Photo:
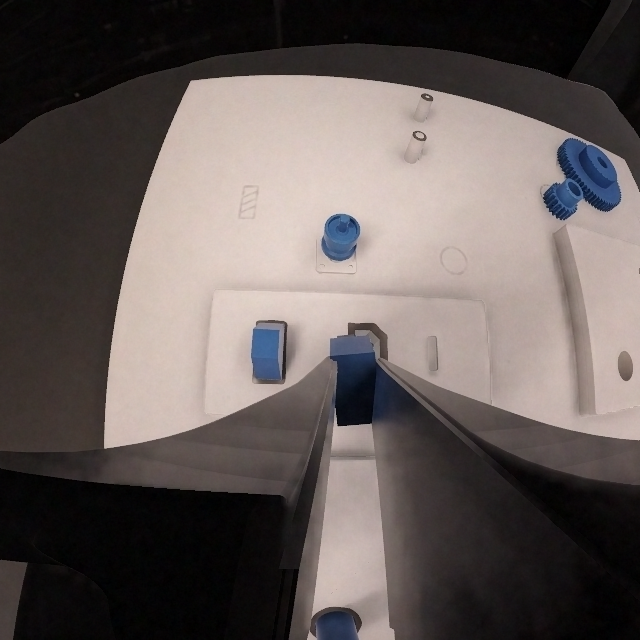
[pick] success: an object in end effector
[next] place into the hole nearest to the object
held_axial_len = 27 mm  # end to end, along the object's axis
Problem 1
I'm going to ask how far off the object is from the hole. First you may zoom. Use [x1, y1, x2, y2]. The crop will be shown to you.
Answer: [290, 310, 430, 450]
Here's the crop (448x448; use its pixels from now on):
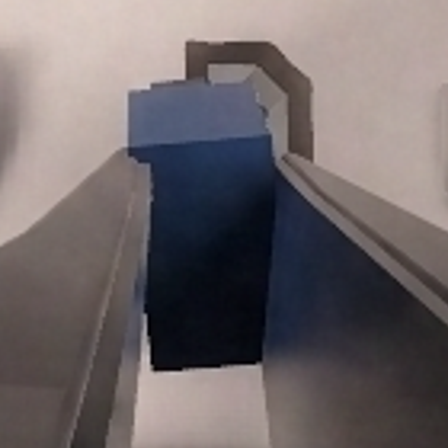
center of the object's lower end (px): [194, 154]
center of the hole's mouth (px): [248, 138]
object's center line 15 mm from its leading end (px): [202, 207]
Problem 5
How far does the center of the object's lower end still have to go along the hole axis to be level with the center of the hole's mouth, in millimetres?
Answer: Can't tell exactly when looking along the axis: about 9 to 23 mm. A look from the side would help.
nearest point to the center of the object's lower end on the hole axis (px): [270, 119]
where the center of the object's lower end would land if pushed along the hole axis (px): [179, 169]
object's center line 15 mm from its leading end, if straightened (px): [217, 131]
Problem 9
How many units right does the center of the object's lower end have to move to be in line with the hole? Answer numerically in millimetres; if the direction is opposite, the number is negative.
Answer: +8
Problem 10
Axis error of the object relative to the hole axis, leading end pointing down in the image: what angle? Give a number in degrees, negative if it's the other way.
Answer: -27.5
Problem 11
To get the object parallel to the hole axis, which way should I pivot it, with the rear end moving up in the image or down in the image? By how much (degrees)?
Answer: 27.5° up
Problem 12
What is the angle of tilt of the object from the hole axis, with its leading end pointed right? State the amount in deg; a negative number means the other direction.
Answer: +4.9
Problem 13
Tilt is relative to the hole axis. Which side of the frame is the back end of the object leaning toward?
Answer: Left
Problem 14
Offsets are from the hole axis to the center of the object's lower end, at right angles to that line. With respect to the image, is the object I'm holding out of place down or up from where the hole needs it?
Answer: down
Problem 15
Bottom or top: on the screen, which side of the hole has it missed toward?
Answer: bottom
